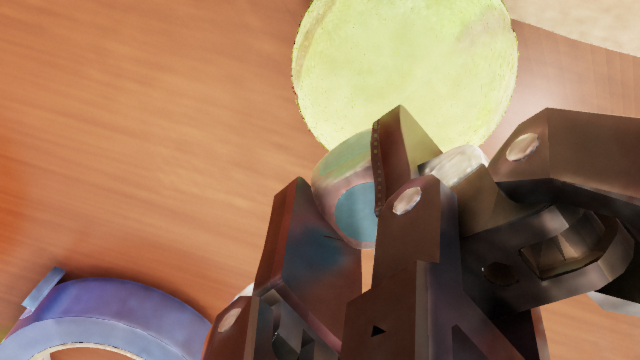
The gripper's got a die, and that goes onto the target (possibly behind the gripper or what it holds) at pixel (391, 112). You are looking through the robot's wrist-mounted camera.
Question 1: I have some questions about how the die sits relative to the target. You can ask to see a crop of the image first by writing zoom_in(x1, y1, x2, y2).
zoom_in(230, 30, 480, 280)
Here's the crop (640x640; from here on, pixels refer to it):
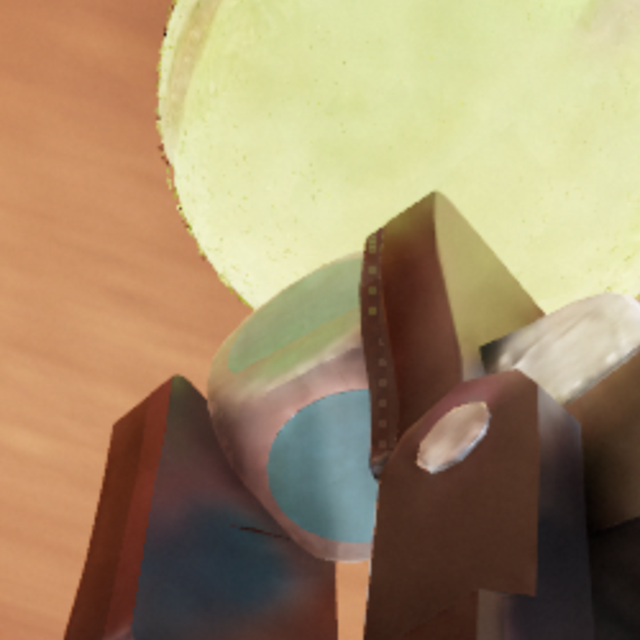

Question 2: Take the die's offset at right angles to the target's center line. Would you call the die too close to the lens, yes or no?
No

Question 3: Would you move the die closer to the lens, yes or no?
Yes

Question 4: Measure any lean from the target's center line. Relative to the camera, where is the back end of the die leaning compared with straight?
Toward the camera

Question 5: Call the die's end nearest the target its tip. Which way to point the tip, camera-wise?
Toward the camera.

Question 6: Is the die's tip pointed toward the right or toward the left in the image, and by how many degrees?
Toward the left, 4°

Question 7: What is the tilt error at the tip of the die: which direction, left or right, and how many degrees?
Left, 4°
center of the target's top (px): (414, 212)
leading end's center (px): (369, 346)
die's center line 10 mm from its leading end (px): (365, 397)
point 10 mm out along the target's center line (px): (404, 258)
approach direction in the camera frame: [0.17, -0.51, 0.84]
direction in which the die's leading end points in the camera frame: [0.10, -0.45, 0.89]
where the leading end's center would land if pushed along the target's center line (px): (395, 227)
